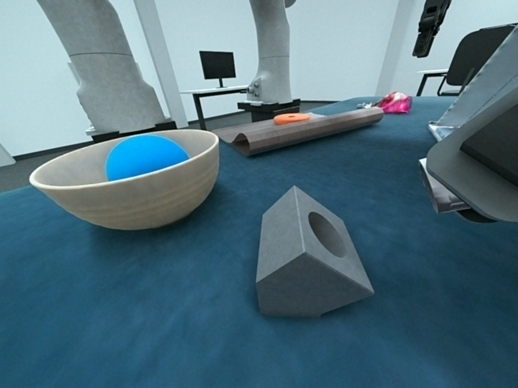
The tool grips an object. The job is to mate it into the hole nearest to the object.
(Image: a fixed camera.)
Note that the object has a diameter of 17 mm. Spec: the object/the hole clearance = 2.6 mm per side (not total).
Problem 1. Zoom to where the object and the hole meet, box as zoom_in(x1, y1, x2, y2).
zoom_in(290, 130, 510, 350)
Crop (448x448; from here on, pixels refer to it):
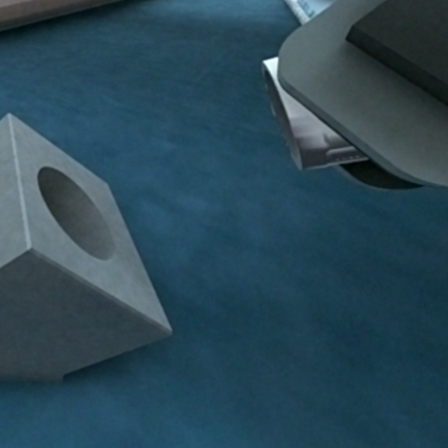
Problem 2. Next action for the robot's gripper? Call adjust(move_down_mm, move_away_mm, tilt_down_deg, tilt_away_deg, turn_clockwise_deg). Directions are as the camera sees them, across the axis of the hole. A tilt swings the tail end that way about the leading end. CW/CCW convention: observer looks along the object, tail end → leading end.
adjust(-4.6, 1.0, -25, 0, 0)
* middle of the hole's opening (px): [76, 209]
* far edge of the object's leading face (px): [275, 115]
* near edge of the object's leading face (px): [287, 113]
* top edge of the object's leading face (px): [261, 62]
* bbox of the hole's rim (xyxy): [37, 166, 114, 260]
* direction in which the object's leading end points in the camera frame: [-0.74, 0.25, 0.62]
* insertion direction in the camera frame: [-0.59, 0.63, 0.50]
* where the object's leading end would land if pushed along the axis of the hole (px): [88, 230]
